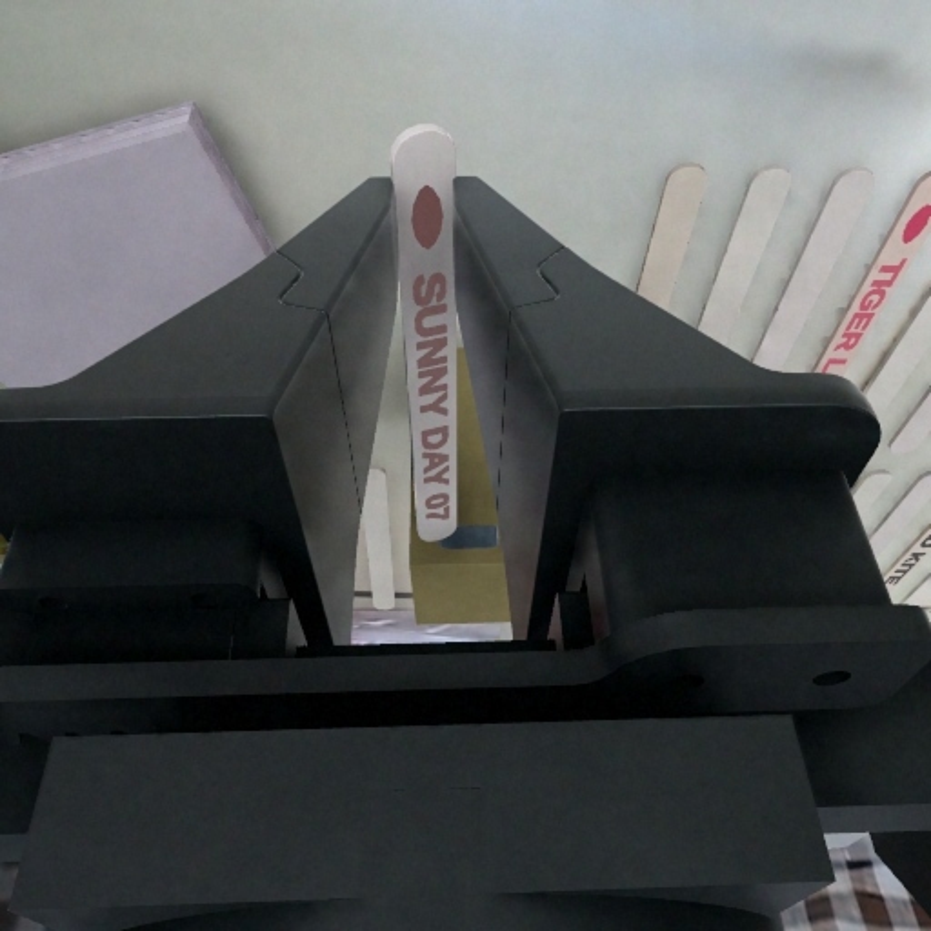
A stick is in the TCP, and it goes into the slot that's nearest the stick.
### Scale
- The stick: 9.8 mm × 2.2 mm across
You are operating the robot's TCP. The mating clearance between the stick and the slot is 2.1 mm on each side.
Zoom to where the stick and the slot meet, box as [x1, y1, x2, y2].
[340, 400, 550, 610]
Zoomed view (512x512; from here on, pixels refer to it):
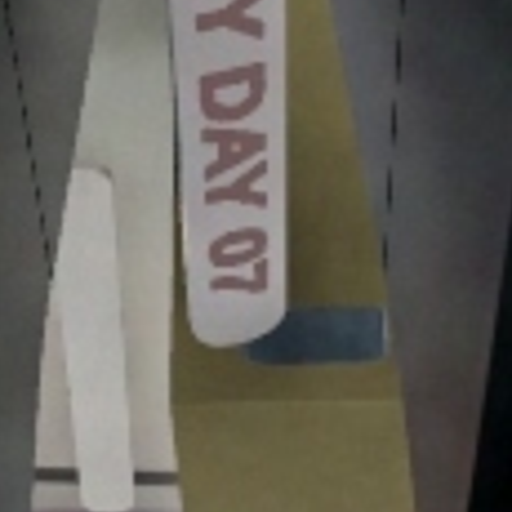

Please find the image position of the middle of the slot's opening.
(315, 335)

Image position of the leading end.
(238, 335)

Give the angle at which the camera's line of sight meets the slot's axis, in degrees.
30.6

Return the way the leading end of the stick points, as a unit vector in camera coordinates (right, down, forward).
[-0.01, 0.59, 0.81]

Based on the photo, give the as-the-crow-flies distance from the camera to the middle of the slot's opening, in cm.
21.4 cm

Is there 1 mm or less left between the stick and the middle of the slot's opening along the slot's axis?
yes

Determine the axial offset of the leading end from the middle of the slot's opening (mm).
0.4

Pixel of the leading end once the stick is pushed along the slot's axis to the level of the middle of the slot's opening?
(238, 337)

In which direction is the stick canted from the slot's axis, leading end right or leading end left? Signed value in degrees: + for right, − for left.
-0.5

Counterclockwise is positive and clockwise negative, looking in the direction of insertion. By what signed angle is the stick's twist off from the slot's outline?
+15.4°

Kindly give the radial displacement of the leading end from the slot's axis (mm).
7.9
